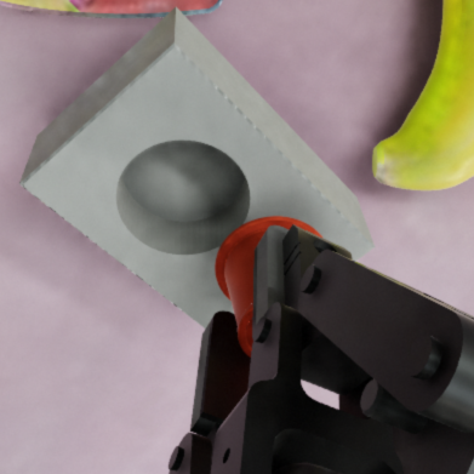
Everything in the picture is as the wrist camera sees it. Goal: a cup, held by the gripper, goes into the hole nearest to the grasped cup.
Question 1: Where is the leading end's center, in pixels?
(273, 264)
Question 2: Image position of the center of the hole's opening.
(184, 200)
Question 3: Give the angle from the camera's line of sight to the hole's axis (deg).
30 degrees
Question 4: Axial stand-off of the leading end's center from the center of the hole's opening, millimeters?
8 mm
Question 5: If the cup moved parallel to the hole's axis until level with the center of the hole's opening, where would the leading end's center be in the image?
(270, 248)
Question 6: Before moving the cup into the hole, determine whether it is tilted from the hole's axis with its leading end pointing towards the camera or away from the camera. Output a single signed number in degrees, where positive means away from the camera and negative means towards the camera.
0
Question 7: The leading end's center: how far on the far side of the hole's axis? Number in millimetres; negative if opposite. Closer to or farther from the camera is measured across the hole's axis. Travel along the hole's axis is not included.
+17
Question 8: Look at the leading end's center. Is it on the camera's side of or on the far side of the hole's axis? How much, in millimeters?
far side, 17 mm
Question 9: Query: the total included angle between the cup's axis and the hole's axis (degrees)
1 degree
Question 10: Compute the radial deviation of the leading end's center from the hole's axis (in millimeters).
28 mm
